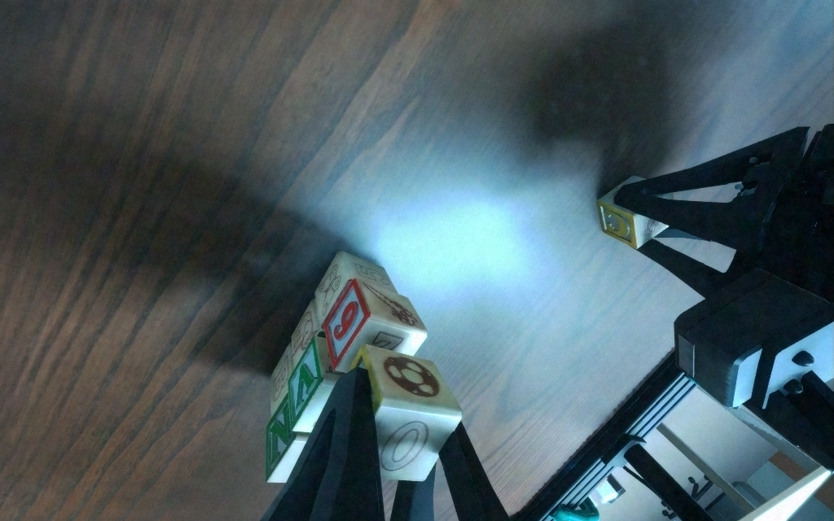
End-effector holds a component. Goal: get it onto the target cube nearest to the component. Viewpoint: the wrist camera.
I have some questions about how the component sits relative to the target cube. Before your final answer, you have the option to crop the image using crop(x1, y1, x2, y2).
crop(270, 290, 490, 510)
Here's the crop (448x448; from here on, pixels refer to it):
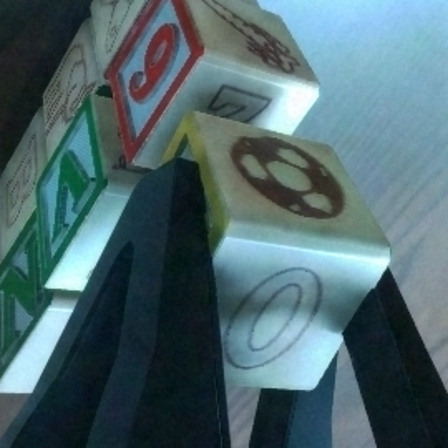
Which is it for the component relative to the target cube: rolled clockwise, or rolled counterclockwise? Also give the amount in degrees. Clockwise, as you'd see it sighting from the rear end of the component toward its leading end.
counterclockwise, 4°
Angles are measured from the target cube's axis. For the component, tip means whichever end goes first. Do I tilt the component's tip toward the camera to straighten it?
Yes.
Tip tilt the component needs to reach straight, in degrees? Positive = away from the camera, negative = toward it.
-7°
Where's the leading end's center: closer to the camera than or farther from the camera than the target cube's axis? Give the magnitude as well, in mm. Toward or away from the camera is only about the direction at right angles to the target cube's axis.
farther, 3 mm
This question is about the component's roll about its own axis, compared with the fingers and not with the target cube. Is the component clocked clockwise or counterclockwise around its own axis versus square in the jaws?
counterclockwise
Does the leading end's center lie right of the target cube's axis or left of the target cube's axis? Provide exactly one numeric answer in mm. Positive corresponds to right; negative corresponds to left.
-4
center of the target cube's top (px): (229, 128)
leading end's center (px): (227, 189)
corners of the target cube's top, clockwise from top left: (201, 52), (324, 91), (252, 193), (127, 167)
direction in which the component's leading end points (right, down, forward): [-0.33, -0.35, 0.88]
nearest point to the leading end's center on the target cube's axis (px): (245, 168)
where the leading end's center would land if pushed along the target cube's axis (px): (212, 147)
